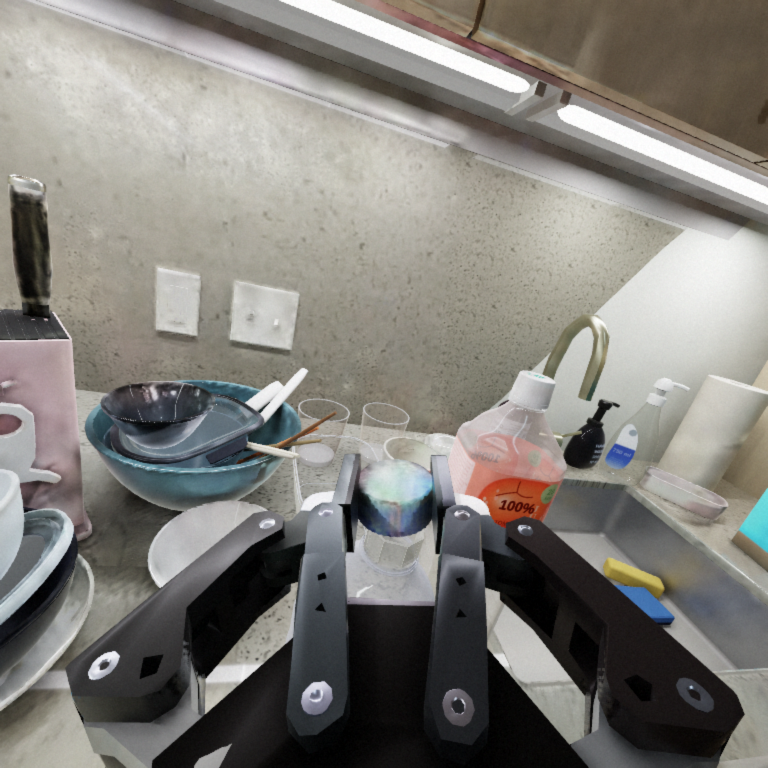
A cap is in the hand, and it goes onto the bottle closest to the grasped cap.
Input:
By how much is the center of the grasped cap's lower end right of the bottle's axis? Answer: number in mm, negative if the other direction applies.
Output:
-2.8
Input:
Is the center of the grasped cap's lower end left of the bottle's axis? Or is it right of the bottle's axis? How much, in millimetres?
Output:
Left, 2.8 mm
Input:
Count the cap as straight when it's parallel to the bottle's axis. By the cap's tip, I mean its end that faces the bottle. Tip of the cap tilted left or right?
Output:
Right
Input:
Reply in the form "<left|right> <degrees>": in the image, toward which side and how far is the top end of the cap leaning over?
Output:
left 13
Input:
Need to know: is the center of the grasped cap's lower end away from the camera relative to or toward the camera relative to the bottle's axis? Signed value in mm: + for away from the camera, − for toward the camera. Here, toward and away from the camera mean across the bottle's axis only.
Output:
-10.8
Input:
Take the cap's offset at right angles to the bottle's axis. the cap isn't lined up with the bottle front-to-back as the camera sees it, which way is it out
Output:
forward, toward the camera
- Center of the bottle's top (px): (397, 524)
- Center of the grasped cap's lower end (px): (394, 509)
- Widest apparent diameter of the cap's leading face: 77 px
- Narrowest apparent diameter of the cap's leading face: 51 px
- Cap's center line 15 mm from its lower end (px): (395, 480)
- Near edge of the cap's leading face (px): (386, 537)
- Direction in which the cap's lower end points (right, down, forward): [-0.01, 0.95, 0.32]
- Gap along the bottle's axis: 15.4 mm
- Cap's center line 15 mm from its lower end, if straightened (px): (403, 481)
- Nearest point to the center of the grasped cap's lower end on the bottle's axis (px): (404, 497)
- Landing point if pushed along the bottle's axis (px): (386, 537)
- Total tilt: 13°
